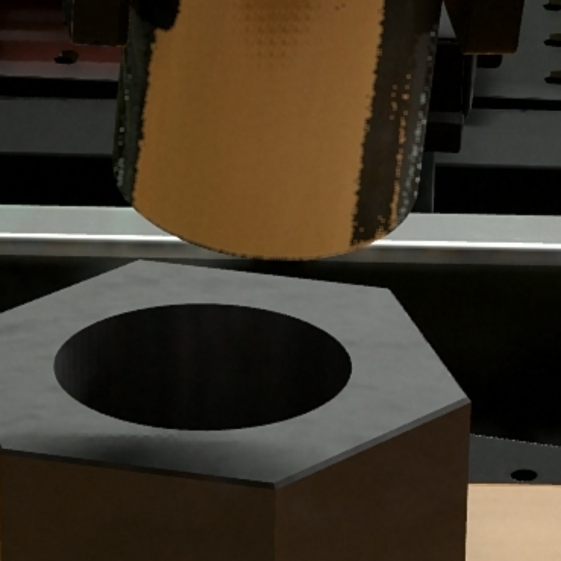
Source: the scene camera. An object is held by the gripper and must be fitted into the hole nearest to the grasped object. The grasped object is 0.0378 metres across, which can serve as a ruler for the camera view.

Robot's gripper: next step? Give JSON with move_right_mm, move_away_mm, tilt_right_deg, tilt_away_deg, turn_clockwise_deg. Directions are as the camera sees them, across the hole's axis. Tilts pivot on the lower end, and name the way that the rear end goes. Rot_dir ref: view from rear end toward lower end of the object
{"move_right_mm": -7.6, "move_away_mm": 13.0, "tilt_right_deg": -5, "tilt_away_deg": 9, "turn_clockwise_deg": 0}
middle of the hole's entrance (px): (202, 365)
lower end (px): (264, 182)
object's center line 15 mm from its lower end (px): (275, 76)
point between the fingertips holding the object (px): (282, 24)
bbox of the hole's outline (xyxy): [53, 303, 351, 430]
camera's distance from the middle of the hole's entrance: 53.8 cm
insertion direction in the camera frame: [-0.01, 0.90, 0.44]
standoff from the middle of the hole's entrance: 31.1 mm
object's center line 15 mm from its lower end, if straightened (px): (265, 68)
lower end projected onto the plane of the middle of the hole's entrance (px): (261, 409)
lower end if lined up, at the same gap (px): (203, 141)
